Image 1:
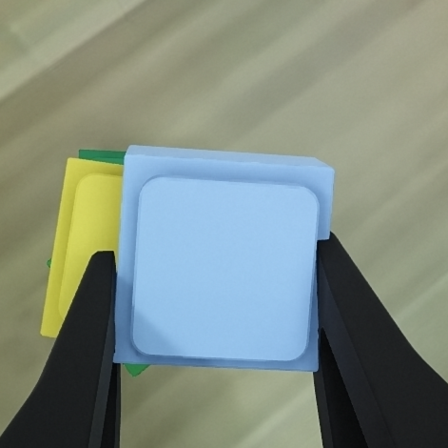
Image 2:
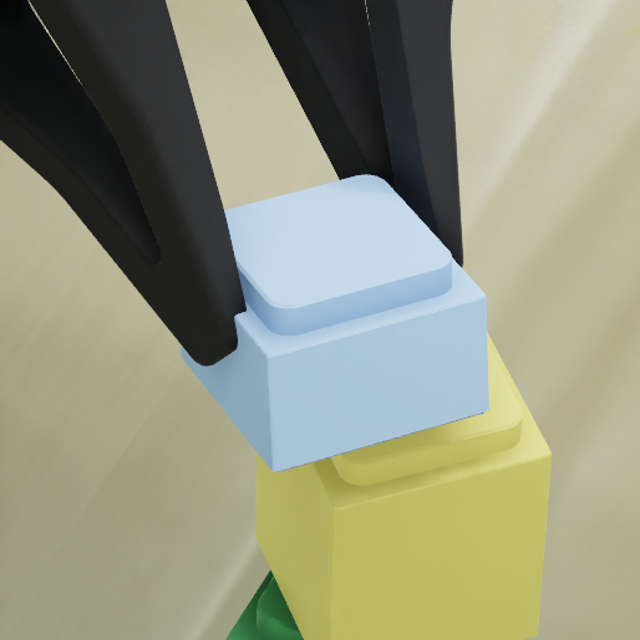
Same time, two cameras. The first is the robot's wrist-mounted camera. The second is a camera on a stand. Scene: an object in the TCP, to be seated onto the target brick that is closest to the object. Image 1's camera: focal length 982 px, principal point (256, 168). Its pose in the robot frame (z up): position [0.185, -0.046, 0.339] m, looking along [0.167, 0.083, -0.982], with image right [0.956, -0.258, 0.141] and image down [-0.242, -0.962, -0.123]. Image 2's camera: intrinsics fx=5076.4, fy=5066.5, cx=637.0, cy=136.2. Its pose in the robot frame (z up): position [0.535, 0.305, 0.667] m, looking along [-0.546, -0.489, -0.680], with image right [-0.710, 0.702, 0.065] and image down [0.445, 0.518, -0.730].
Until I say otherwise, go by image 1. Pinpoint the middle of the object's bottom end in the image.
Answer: (216, 243)

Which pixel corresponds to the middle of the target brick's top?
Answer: (143, 255)

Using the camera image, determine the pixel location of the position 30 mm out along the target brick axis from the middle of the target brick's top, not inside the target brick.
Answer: (149, 248)

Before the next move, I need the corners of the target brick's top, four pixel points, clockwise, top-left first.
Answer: (78, 169), (229, 190), (209, 342), (54, 323)

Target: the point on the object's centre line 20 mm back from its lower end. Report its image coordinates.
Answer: (223, 266)

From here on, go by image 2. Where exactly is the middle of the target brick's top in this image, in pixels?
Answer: (405, 377)

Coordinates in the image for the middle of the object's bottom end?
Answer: (334, 387)

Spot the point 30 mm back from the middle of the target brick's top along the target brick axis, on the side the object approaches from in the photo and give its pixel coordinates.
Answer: (413, 221)

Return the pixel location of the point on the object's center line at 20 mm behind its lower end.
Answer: (328, 262)

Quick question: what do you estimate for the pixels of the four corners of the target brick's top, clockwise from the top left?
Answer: (281, 334), (461, 291), (531, 421), (347, 467)

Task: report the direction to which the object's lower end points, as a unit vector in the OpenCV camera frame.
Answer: [0.01, 0.86, 0.51]

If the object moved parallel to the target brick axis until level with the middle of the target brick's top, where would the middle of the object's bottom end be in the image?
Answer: (333, 414)

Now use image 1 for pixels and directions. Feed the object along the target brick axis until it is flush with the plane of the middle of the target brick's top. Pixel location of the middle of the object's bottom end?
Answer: (213, 245)

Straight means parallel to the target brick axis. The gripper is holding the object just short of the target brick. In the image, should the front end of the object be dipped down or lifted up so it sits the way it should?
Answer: down

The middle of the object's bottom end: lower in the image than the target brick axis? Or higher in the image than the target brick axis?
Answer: higher

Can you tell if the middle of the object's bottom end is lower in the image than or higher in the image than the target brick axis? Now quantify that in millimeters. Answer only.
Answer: higher, 1.9 mm

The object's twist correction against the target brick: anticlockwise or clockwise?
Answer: The twist correction is clockwise.

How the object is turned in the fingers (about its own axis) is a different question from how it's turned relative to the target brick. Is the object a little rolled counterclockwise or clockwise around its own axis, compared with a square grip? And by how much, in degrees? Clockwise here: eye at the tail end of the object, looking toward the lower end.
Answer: clockwise, 6 degrees
